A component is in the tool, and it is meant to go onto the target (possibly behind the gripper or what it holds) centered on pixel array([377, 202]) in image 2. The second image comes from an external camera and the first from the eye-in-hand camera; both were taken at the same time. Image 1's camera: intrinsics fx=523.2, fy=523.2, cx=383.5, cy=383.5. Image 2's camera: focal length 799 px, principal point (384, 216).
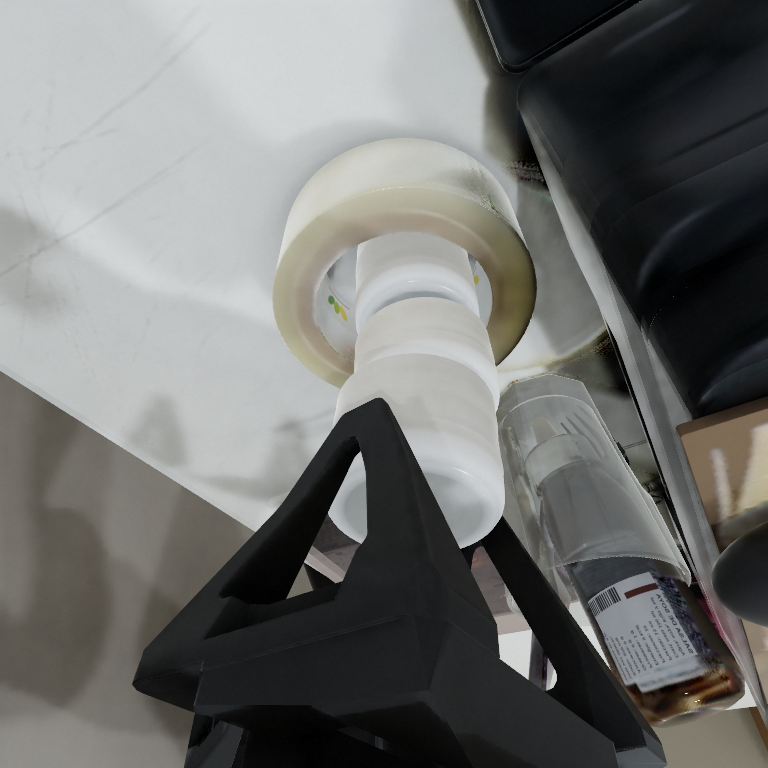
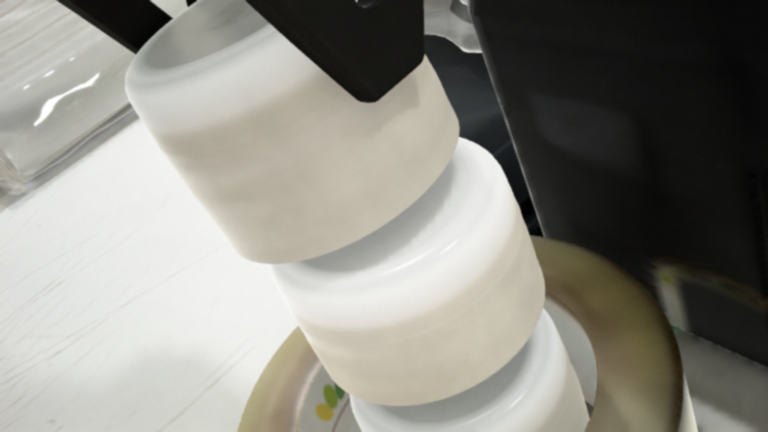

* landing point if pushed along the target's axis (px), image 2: (351, 196)
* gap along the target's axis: 6.2 mm
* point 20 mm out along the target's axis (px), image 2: (339, 123)
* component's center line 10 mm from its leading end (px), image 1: (414, 435)
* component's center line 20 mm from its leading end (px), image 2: (292, 94)
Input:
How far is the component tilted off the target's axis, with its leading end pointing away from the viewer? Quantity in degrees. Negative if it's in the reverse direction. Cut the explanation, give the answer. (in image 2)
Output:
-3
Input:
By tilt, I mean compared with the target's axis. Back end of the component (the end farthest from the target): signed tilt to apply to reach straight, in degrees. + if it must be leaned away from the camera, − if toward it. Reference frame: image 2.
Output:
-3°
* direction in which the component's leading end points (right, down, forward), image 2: [0.43, 0.74, 0.52]
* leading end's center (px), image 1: (415, 413)
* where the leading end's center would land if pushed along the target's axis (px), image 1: (414, 399)
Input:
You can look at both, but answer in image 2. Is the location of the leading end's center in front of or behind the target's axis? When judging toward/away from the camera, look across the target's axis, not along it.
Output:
behind
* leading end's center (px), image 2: (339, 173)
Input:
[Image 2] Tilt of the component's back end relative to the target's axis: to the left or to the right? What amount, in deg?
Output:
4 degrees left
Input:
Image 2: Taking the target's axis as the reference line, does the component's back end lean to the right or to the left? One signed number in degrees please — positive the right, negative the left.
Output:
-4
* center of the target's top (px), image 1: (427, 411)
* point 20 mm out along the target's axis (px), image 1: (432, 457)
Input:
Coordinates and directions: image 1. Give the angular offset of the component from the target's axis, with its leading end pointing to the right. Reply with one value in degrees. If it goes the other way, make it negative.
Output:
4
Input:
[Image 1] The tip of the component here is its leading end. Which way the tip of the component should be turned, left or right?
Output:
It should be turned to the left.
